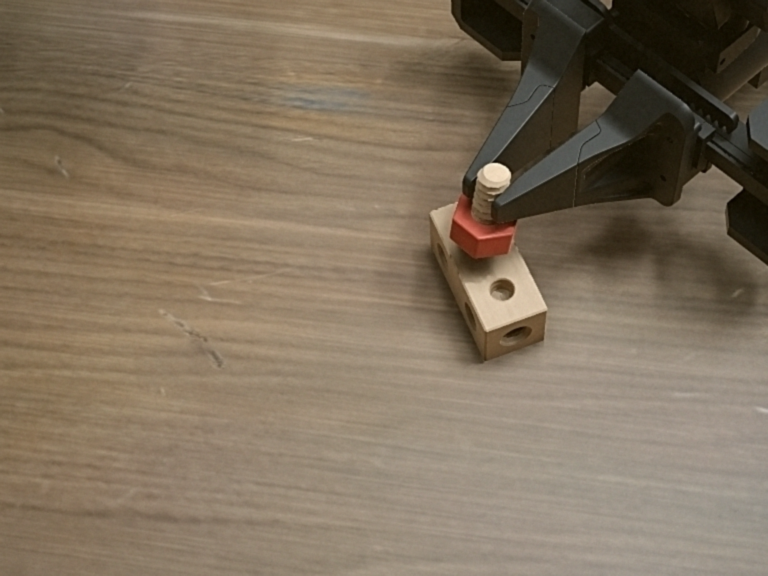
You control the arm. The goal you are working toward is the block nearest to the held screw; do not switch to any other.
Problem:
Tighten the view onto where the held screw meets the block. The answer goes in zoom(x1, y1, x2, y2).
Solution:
zoom(380, 120, 660, 400)
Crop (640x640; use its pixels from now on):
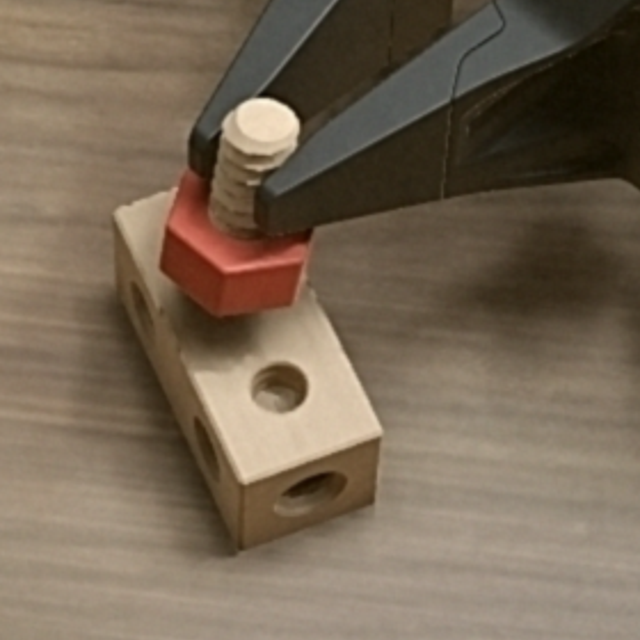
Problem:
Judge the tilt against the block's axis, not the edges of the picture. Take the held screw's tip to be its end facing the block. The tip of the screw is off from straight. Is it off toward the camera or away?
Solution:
toward
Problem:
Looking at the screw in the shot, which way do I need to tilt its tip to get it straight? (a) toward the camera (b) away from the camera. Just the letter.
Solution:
b
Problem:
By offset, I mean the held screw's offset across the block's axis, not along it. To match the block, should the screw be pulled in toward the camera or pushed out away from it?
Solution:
Pulled in
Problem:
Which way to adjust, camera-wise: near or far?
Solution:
Near.
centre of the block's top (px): [245, 317]
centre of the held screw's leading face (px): [234, 260]
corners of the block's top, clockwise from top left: [110, 207], [249, 159], [385, 432], [240, 484]
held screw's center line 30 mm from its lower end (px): [258, 141]
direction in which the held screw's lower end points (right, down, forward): [-0.08, 0.62, 0.78]
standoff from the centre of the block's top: 12.8 mm
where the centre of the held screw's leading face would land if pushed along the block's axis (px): [234, 298]
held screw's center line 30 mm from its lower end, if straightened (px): [236, 164]
